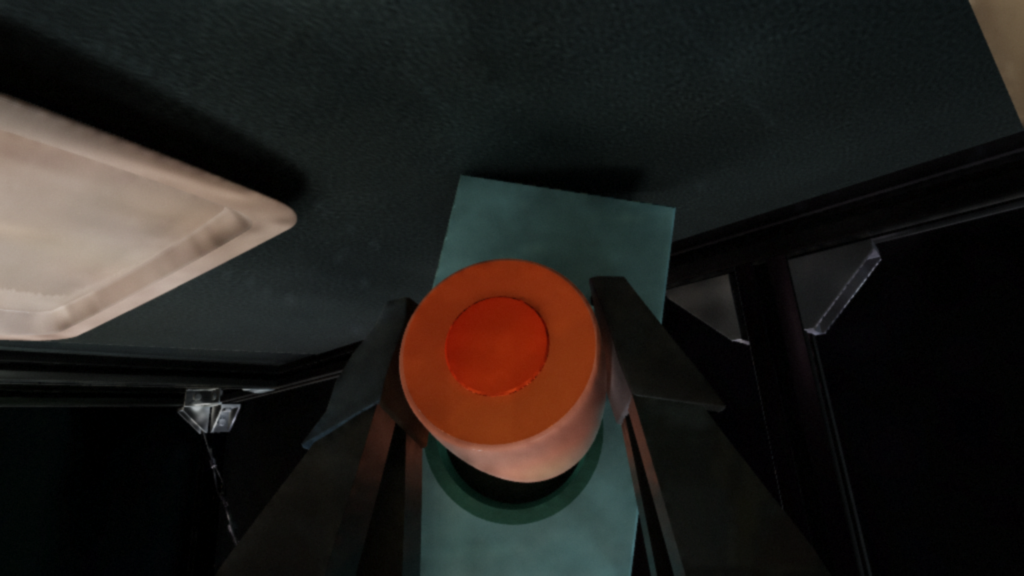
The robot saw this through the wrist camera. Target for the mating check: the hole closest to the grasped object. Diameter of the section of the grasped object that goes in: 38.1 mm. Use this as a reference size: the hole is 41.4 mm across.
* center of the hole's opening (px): (512, 425)
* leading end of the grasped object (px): (527, 404)
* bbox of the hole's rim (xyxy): [435, 349, 589, 509]
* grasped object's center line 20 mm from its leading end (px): (514, 379)
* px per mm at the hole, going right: 3.7
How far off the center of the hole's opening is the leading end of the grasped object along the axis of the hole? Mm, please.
Unclear from nearly end-on: probably 5 to 20 mm. A look from the side would settle it.
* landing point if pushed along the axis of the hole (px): (529, 407)
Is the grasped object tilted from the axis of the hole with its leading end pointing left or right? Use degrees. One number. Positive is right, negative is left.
7
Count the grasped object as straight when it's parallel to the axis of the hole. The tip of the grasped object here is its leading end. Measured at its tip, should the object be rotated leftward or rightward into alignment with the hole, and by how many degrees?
Leftward, 7°
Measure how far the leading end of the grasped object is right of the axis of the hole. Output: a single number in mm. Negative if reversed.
4.5
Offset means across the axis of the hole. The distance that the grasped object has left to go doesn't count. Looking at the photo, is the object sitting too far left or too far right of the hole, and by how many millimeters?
Too far right, 4.5 mm
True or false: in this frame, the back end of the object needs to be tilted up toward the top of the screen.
False
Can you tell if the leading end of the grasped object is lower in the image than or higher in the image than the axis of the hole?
higher
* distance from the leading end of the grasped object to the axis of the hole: 6.5 mm
